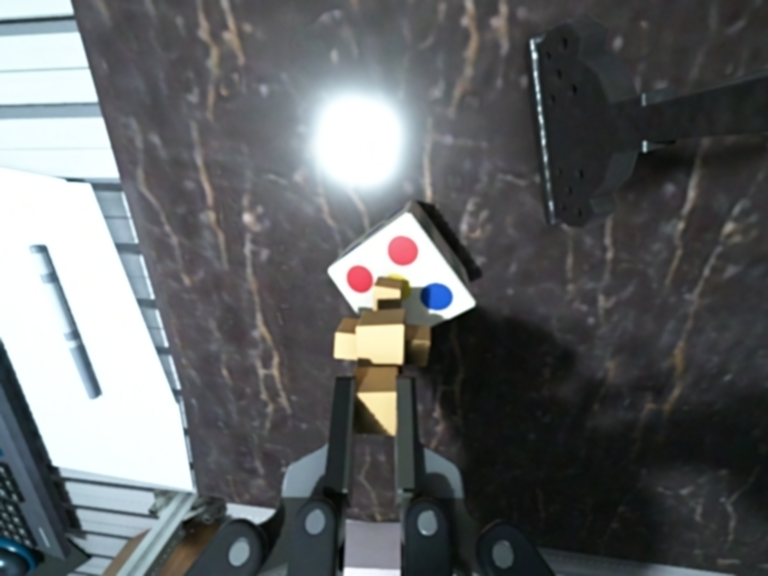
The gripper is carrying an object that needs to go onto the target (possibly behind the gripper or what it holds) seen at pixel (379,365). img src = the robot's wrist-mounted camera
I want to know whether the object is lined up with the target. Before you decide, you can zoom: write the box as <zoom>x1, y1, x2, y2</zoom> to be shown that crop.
<zoom>290, 260, 490, 460</zoom>
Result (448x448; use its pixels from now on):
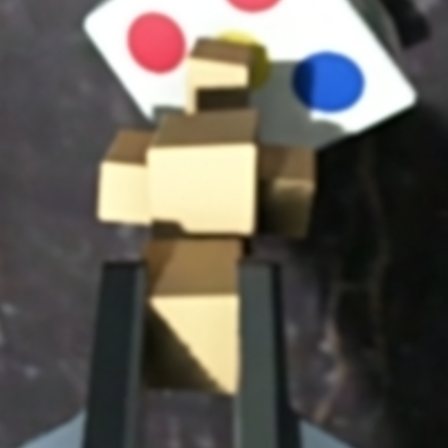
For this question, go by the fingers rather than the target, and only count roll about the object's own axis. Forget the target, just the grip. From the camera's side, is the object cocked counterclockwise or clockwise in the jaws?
counterclockwise
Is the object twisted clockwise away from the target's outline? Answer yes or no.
No
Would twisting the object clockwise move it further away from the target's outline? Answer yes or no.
No
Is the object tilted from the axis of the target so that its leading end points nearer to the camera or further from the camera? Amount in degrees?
nearer, 1 deg
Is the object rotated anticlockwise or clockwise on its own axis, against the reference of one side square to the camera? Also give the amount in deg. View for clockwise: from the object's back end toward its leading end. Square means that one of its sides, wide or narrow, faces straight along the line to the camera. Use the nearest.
anticlockwise, 5 deg
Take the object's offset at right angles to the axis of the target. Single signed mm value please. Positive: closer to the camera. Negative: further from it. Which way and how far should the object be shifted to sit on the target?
8.8
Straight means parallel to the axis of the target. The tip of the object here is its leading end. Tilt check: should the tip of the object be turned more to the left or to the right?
right
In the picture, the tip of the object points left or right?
left
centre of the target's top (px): (201, 236)
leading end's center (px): (192, 285)
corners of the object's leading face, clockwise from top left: (138, 239), (241, 237), (243, 327), (146, 329)
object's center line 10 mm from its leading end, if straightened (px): (183, 324)
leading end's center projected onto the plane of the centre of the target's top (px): (194, 276)
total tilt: 7 deg
